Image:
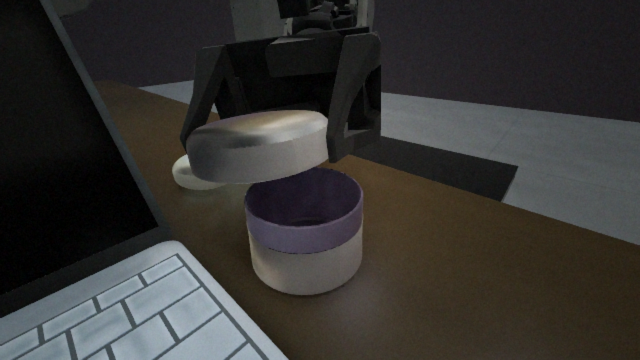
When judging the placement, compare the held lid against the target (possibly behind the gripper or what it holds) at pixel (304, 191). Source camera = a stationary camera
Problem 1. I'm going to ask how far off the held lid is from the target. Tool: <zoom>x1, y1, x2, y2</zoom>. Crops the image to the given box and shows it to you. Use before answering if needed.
<zoom>160, 40, 450, 330</zoom>
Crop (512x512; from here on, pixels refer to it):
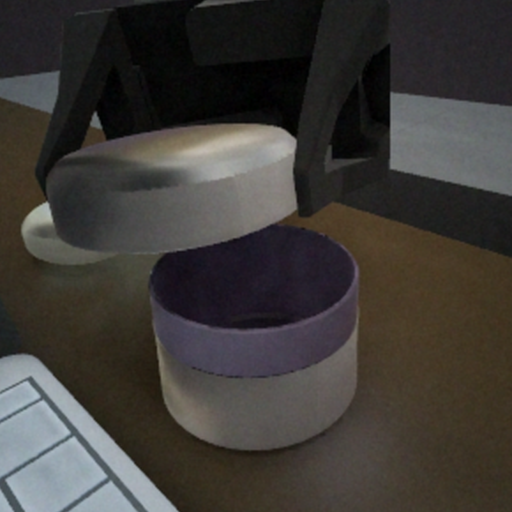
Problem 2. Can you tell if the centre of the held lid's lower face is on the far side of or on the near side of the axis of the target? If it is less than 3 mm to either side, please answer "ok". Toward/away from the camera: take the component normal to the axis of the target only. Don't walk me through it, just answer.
Far side
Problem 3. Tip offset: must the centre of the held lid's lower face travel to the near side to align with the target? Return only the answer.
Yes
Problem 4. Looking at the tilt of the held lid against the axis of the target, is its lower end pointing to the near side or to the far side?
Near side
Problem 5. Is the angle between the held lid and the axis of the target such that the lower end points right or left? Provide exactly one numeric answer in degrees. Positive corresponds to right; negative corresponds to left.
3.5
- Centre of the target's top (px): (254, 267)
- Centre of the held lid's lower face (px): (186, 206)
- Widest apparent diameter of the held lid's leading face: 253 px
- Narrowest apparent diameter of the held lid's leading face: 77 px
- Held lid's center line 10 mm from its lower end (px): (180, 173)
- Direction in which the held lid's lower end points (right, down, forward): [0.09, 0.91, 0.40]
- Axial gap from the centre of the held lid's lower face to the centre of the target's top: 19 mm
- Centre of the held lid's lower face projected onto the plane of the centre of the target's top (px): (194, 263)
